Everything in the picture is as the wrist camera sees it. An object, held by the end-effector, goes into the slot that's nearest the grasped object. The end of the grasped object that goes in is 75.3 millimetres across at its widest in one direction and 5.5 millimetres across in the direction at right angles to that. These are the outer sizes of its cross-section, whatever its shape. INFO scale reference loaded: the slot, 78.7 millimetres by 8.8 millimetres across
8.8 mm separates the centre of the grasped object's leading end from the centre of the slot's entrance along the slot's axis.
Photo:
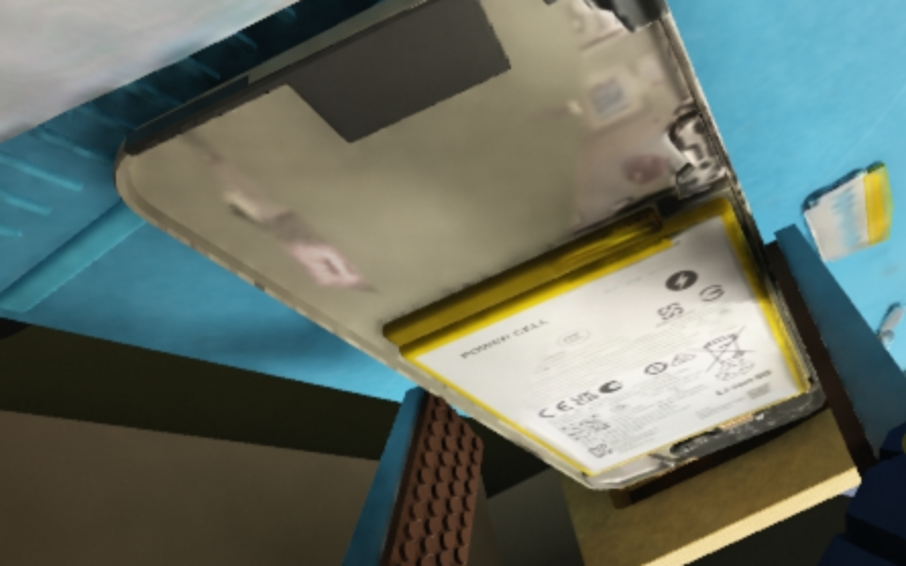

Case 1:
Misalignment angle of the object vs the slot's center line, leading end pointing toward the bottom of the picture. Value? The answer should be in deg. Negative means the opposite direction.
10.1

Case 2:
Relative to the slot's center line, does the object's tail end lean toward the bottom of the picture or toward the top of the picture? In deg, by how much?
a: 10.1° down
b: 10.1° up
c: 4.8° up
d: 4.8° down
b

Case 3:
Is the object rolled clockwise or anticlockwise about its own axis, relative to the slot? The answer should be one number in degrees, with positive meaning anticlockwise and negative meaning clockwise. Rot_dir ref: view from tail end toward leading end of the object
-2.9
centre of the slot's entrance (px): x=719, y=450
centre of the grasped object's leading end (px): x=710, y=446
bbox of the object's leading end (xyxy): [611, 404, 814, 488]
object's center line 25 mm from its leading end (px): x=686, y=419
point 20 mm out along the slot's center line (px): x=698, y=442
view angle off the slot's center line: 18.6°
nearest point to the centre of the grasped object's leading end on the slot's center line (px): x=710, y=446
